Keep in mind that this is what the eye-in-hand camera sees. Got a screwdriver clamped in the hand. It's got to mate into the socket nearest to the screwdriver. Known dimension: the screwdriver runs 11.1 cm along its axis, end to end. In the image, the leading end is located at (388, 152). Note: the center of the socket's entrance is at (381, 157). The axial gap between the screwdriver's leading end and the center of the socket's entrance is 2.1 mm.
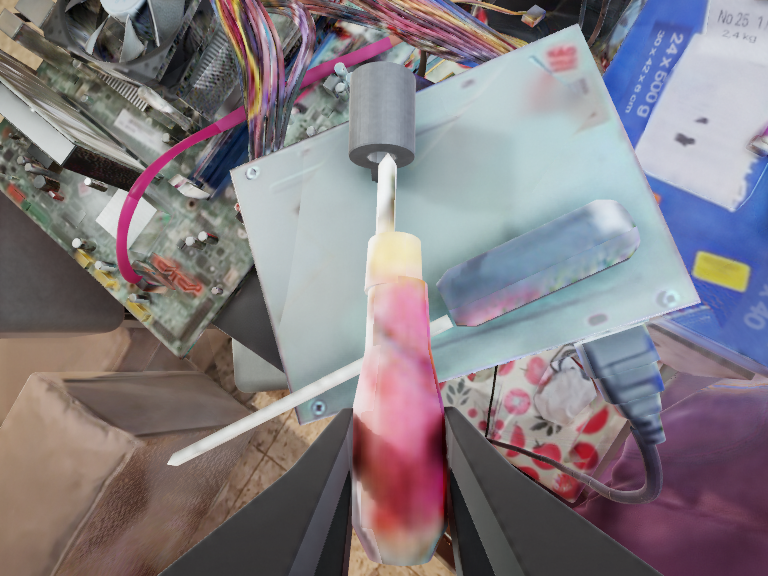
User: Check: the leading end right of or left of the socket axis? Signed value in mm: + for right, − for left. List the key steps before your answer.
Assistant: Leading end at (388, 152), socket at (381, 157)
Gap along the axis ≈ 2.1 mm
Pushed straight in, it lands at (388, 146)
Its miss has a component of 6.2 px right
Scale that way ≈ 3.1 px/mm
Offset = 6.2 / 3.1 = 2.0 mm
Final answer: +2.0
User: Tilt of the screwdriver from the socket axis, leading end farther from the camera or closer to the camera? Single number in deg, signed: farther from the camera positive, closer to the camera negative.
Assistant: +14
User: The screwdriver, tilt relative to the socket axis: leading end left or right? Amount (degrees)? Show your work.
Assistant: Leading end at (388, 152)
50 mm back along its center line: (383, 305)
If it were straight, that would be at (386, 313)
The difference has a component of 2.9 px left
At about 3.49 px/mm, that's 2.9 / 3.49 = 0.8 mm
Its back end leans asin(0.8 / 50) = 1° that way, so its leading end points right
Final answer: 1° right
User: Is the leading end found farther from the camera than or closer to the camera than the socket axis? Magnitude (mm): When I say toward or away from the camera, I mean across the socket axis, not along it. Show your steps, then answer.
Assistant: Leading end at (388, 152), socket at (381, 157)
Gap along the axis ≈ 2.1 mm
Pushed straight in, it lands at (388, 146)
Its miss has a component of 11.7 px closer to the camera
Scale that way ≈ 1.28 px/mm
Offset = 11.7 / 1.28 = 9.1 mm
Final answer: 9.1 mm closer
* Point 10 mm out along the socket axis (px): (381, 186)
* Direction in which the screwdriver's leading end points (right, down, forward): [0.03, -0.94, 0.34]
